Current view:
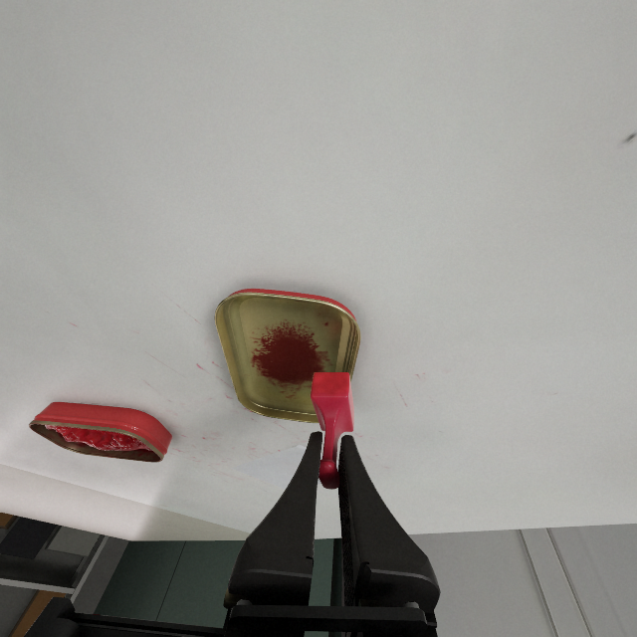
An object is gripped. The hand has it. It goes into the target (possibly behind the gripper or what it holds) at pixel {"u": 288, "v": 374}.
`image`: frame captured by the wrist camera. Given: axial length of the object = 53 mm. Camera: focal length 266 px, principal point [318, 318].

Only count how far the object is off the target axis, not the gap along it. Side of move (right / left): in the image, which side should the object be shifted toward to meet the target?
Left

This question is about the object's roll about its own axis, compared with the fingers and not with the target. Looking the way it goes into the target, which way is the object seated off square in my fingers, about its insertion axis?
Counterclockwise

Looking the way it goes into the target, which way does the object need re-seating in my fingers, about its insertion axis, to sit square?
Clockwise

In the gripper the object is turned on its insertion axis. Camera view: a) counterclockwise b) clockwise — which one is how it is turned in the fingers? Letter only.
a

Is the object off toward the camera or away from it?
toward

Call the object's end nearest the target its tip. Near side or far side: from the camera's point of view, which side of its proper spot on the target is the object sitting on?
Near side
